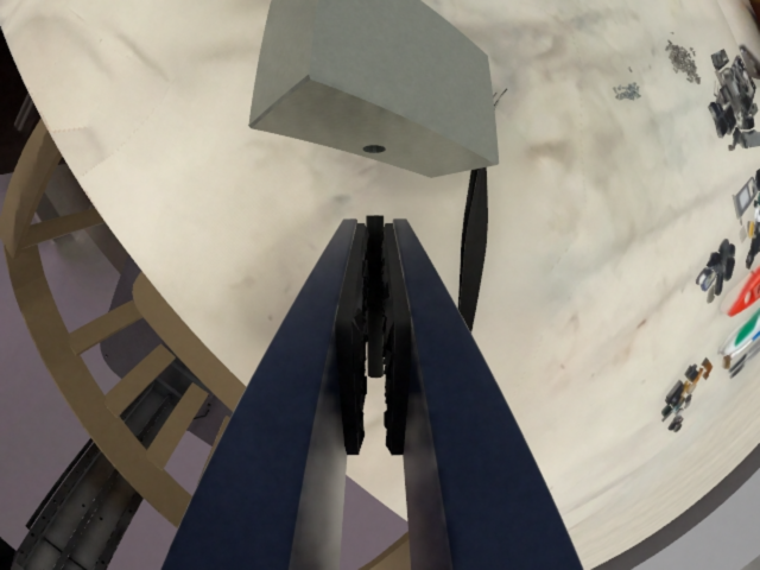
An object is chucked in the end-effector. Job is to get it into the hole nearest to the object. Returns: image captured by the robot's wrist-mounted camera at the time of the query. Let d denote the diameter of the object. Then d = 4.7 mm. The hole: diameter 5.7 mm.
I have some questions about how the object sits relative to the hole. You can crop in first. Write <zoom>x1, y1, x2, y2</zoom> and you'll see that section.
<zoom>250, 60, 530, 340</zoom>
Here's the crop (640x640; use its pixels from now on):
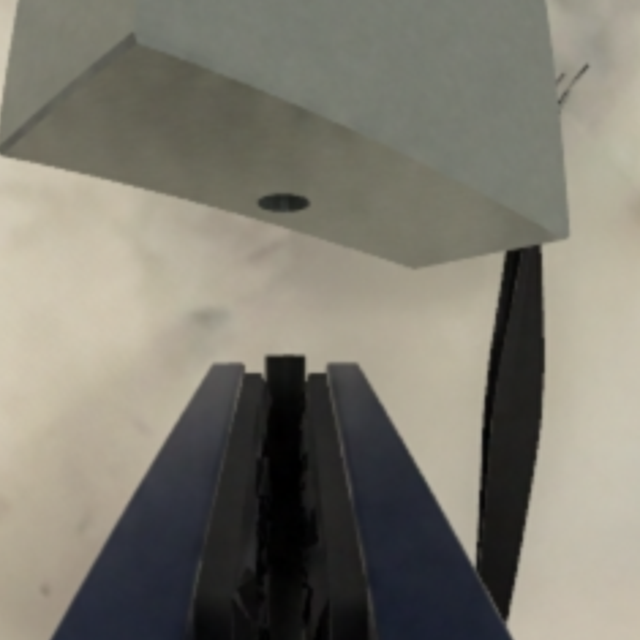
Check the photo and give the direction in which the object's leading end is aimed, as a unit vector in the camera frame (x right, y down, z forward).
[0.00, -0.98, -0.17]
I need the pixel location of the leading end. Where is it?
x=285, y=355
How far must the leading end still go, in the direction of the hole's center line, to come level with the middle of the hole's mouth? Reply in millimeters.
15.7 mm
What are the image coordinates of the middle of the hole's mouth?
x=283, y=203
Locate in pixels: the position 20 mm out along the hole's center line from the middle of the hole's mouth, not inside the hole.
x=281, y=382
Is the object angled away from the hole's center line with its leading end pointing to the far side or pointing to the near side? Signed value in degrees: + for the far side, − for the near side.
-8
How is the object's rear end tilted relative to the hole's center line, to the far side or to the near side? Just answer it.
Far side
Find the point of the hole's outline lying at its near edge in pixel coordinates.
x=283, y=193
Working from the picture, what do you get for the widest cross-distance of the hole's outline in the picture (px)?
53 px
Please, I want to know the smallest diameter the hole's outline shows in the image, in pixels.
18 px
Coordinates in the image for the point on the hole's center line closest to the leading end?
x=281, y=342
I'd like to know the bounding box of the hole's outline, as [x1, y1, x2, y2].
[257, 193, 309, 212]
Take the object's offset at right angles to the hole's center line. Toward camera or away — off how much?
8.3 mm away from the camera.
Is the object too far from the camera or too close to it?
Too far from the camera, by 8.3 mm.
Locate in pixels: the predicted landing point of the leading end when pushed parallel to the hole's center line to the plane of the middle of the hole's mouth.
x=286, y=227
